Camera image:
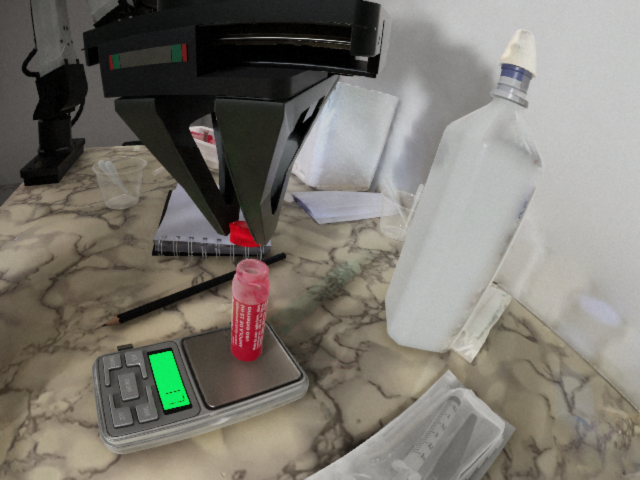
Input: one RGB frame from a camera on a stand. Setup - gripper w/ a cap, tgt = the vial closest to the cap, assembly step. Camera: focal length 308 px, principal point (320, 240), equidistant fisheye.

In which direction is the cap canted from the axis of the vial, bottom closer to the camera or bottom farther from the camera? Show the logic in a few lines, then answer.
If it were straight, the cap would be seen about 59° from end-on
It's seen about 76° from end-on
Its back end leans 76 - 59 = 17° farther from the camera, so its bottom points closer to the camera
So: Closer

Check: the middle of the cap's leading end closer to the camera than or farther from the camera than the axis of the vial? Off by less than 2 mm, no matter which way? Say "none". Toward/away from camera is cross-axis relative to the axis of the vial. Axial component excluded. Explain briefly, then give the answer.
Bottom at (245, 242), vial at (252, 267)
Gap along the axis ≈ 7.2 mm
Pushed straight on, it lands at (244, 254)
Its miss has a component of 11.5 px farther from the camera
Scale that way ≈ 1.15 px/mm
Offset = 11.5 / 1.15 = 10.0 mm
So: Farther
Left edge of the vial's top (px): (236, 265)
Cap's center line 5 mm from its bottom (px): (247, 232)
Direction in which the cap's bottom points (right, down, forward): [-0.18, 0.96, 0.20]
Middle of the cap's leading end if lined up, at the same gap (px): (254, 254)
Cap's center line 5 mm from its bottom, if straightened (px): (246, 233)
